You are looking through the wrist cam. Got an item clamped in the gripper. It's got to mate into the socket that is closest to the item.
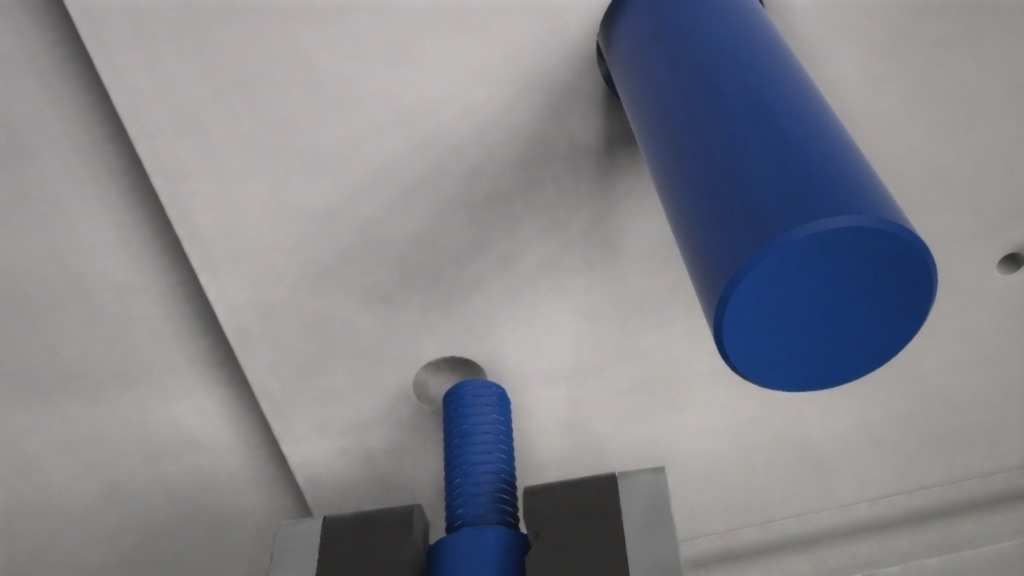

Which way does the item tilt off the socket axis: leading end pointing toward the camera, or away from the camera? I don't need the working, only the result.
toward
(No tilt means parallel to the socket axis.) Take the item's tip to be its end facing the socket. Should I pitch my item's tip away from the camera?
Yes.
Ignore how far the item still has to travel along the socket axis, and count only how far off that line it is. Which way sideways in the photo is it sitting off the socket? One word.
right
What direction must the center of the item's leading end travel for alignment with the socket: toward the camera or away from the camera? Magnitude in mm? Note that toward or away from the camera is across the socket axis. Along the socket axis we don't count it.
away, 1.6 mm
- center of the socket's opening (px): (450, 385)
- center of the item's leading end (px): (476, 399)
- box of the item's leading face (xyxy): [442, 379, 510, 419]
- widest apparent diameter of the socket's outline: 74 px
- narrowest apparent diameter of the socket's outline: 53 px
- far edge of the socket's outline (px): (453, 411)
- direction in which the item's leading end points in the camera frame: [-0.06, -0.74, 0.67]
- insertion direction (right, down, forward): [-0.11, -0.62, 0.78]
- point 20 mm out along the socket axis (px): (462, 514)
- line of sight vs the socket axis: 43.3°
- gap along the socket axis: 4.6 mm
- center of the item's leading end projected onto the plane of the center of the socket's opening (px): (473, 372)
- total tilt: 10.0°
